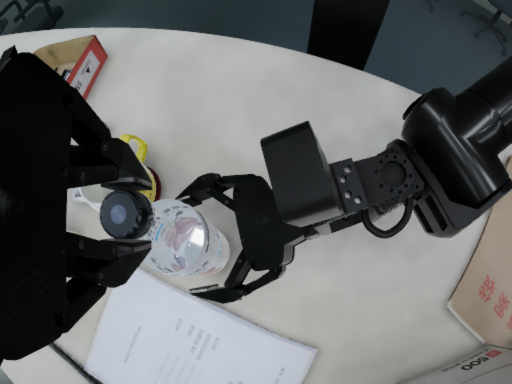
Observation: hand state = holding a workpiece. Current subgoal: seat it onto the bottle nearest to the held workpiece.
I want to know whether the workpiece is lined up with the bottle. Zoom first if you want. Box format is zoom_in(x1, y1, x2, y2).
zoom_in(110, 170, 210, 270)
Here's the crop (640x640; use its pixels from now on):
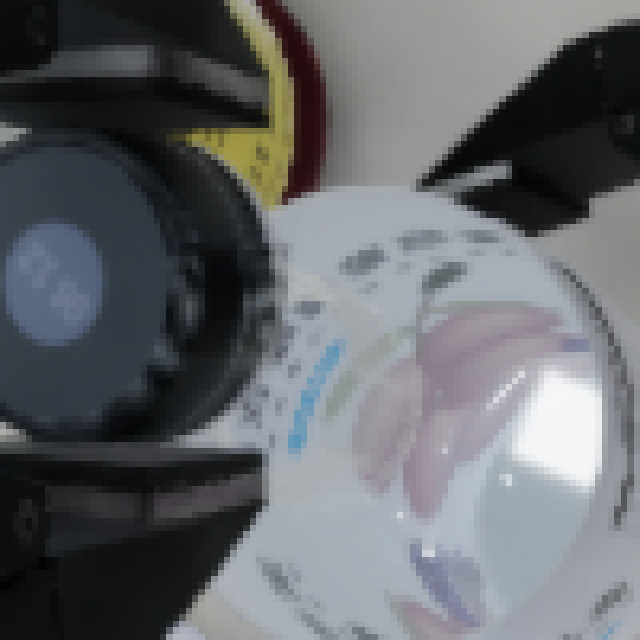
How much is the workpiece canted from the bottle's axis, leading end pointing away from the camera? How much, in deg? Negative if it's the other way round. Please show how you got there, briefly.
Leading end at [151, 288]
20 mm back along its center line: [55, 282]
If it were straight, that would be at [55, 240]
The difference has a component of 14.4 px toward the camera
At about 8.6 px/mm, that's 14.4 / 8.6 = 1.7 mm
Its back end leans asin(1.7 / 20) = 5° that way, so its leading end points away from the camera
So: +5
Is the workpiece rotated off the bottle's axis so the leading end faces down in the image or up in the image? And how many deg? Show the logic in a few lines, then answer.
Leading end at [151, 288]
20 mm back along its center line: [55, 282]
If it were straight, that would be at [55, 240]
The difference has a component of 37.9 px down in the image
At about 10.62 px/mm, that's 37.9 / 10.62 = 3.6 mm
Its back end leans asin(3.6 / 20) = 10° that way, so its leading end points up in the image
So: 10° up
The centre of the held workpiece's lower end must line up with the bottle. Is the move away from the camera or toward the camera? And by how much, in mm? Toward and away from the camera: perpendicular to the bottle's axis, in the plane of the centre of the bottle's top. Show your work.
Leading end at [151, 288], bottle at [249, 368]
Gap along the axis ≈ 15.8 mm
Pushed straight on, it lands at [215, 319]
Its miss has a component of 50.6 px away from the camera
Scale that way ≈ 7.82 px/mm
Offset = 50.6 / 7.82 = 6.5 mm
So: 6.5 mm toward
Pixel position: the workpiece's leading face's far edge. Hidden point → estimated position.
[33, 234]
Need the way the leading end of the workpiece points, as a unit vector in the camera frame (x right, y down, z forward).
[0.02, 0.11, 0.99]
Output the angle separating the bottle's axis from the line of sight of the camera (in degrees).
27
